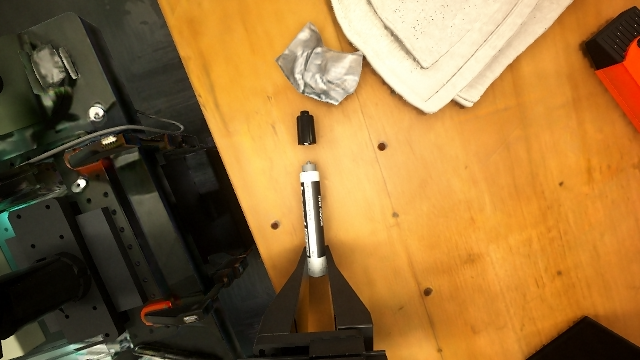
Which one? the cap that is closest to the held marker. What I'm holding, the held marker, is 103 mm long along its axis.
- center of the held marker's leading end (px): (308, 160)
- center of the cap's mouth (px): (307, 144)
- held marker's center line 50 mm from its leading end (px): (313, 214)
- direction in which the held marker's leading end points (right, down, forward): [-0.09, -1.00, 0.04]
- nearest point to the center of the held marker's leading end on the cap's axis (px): (308, 160)
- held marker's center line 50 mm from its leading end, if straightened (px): (312, 213)
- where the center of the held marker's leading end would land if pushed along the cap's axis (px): (307, 144)
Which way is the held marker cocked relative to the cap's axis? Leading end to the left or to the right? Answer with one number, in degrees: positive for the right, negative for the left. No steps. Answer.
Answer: 0
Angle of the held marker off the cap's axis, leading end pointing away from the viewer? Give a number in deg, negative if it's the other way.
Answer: 8
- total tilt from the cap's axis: 8°
